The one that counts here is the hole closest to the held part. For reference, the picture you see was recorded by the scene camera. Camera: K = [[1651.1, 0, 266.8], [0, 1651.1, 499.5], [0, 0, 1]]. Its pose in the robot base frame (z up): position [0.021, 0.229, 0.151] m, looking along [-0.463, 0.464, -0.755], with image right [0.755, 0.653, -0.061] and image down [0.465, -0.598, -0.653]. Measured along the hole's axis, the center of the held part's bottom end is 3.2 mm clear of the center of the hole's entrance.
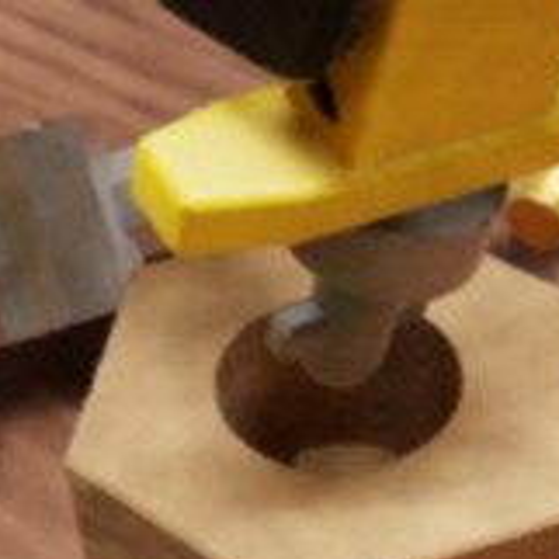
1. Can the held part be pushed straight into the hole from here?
Not yet. Tilt the held part's top 14° left and 5° to the far side, pivoting on its leading end. Then push it straight in.

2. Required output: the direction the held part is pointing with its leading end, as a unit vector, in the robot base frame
[-0.23, -0.10, -0.97]

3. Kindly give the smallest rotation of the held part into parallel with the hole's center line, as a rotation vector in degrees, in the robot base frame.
[6, -13, 0]

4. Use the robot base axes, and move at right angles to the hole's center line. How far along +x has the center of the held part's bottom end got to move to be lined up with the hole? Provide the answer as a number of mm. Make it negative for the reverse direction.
-1

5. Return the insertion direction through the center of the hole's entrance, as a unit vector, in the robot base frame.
[0.00, 0.00, -1.00]

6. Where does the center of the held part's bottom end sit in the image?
(333, 365)

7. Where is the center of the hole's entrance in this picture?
(337, 379)

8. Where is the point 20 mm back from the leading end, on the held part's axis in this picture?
(384, 209)

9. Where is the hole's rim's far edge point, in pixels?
(334, 294)

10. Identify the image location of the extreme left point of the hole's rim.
(213, 384)

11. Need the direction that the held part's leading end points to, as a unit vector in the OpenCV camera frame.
[-0.18, 0.58, 0.79]

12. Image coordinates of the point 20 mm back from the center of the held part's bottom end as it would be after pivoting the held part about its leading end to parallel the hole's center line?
(326, 194)

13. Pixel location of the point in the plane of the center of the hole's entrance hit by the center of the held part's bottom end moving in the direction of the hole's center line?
(334, 390)
